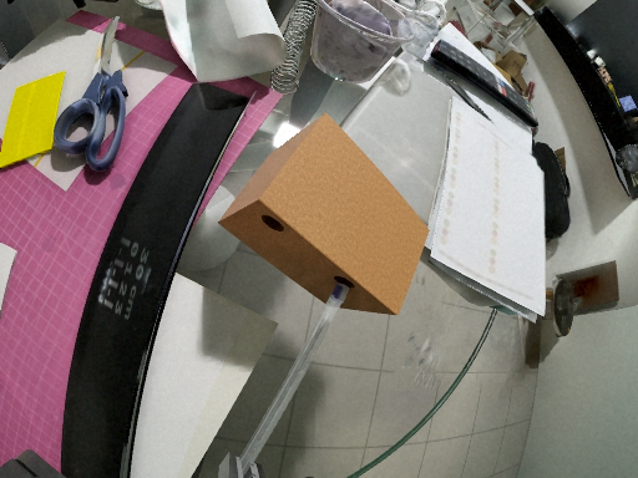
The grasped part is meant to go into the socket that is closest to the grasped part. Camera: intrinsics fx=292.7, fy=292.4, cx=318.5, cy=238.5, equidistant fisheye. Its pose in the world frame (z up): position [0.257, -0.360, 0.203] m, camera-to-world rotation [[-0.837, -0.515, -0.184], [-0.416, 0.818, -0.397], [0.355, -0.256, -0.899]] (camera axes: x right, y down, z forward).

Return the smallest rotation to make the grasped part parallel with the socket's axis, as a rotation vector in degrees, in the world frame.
[-1, 0, 1]
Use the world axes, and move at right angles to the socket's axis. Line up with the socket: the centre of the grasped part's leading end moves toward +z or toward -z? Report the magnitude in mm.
+z, 6 mm
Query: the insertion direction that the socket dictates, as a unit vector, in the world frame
[-0.04, -1.00, 0.00]
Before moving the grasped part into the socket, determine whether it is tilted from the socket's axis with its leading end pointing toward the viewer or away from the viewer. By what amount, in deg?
Away, 0.9°
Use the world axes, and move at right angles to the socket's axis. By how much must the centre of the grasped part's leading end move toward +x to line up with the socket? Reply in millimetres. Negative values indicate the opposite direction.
2
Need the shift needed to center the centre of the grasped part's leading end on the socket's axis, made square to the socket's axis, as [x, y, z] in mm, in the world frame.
[2.4, -0.1, 6.2]
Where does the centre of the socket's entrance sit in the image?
[344, 282]
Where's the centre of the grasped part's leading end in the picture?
[342, 285]
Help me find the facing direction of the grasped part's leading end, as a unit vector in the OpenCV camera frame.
[0.45, -0.79, 0.42]
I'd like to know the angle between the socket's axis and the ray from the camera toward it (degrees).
71.3°
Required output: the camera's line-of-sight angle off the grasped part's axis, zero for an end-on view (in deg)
71.2°
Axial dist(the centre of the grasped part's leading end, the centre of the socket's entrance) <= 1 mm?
Yes
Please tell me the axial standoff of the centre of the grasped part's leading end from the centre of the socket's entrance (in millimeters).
0 mm
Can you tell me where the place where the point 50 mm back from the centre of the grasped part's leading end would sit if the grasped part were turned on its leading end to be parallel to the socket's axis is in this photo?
[300, 367]
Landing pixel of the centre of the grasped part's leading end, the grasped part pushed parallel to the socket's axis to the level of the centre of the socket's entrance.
[342, 285]
